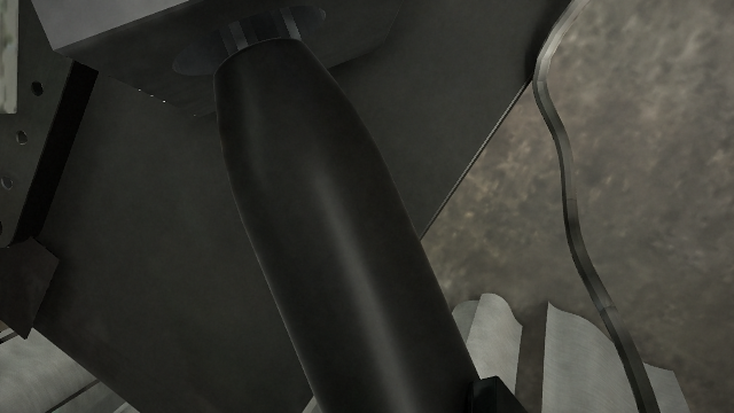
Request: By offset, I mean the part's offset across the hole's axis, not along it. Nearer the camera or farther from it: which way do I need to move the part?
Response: Nearer the camera.
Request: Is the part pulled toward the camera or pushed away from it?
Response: pushed
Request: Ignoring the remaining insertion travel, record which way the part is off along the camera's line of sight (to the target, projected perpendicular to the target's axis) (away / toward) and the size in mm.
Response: Away, 5 mm
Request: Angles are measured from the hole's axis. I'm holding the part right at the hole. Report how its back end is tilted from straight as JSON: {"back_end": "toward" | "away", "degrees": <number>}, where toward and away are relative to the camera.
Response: {"back_end": "toward", "degrees": 7}
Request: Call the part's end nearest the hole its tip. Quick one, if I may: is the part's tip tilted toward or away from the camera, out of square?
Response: Away
